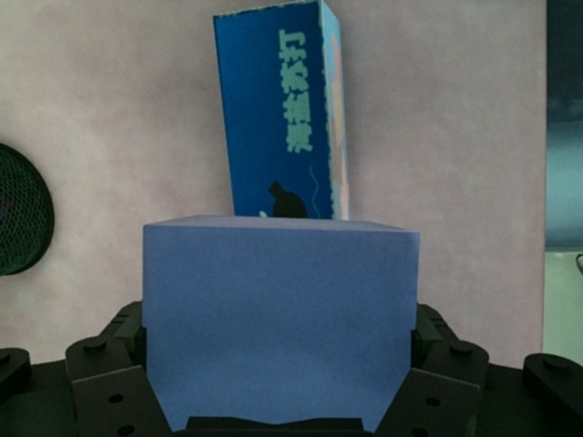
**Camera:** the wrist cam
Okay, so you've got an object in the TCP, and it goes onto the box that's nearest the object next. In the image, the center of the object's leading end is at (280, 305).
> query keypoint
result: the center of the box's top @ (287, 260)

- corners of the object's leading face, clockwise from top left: (197, 214), (370, 221), (362, 394), (191, 388)
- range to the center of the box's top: 20.6 cm
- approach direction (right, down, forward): [0.20, -0.21, 0.96]
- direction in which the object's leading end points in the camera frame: [-0.01, -0.03, 1.00]
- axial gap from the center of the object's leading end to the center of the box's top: 0.020 m
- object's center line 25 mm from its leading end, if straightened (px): (264, 332)
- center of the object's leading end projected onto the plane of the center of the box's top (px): (290, 288)
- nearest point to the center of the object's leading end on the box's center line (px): (276, 275)
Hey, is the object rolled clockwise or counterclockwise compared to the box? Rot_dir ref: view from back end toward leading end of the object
clockwise
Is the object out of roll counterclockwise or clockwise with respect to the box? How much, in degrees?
6 deg clockwise
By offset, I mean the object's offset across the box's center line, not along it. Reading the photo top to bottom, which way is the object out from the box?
Toward the bottom
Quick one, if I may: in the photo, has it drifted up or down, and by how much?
Down, 13 mm
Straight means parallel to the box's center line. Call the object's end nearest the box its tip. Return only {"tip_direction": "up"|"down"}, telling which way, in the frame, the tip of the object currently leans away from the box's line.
{"tip_direction": "down"}
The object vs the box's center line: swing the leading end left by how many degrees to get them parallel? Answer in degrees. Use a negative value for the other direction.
-12
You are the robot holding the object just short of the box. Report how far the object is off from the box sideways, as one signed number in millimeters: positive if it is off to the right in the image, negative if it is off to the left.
+1 mm
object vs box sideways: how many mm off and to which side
1 mm, right
